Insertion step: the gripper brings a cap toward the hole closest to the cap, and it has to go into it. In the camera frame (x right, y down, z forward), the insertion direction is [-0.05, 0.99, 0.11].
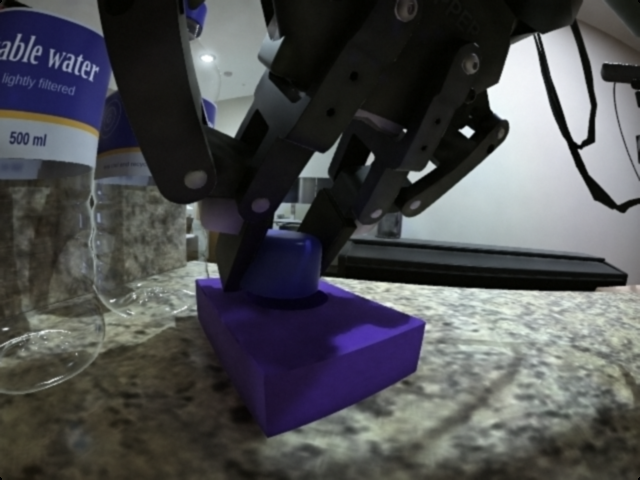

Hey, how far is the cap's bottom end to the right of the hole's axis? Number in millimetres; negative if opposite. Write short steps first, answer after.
Leading end at (278, 284), hole at (286, 295)
Gap along the axis ≈ 4.6 mm
Pushed straight in, it lands at (278, 295)
Its miss has a component of 8.7 px to the left
Scale that way ≈ 2.53 px/mm
Offset = 8.7 / 2.53 = 3.4 mm
=> -3.4
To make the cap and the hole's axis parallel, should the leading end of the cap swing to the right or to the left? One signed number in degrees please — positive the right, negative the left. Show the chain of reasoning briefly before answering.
Leading end at (278, 284)
20 mm back along its center line: (282, 233)
If it were straight, that would be at (279, 233)
The difference has a component of 2.9 px to the right
At about 2.65 px/mm, that's 2.9 / 2.65 = 1.1 mm
Its top leans asin(1.1 / 20) = 3° that way, so its leading end points to the left
=> 3
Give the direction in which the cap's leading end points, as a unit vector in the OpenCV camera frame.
[-0.11, 0.98, 0.14]
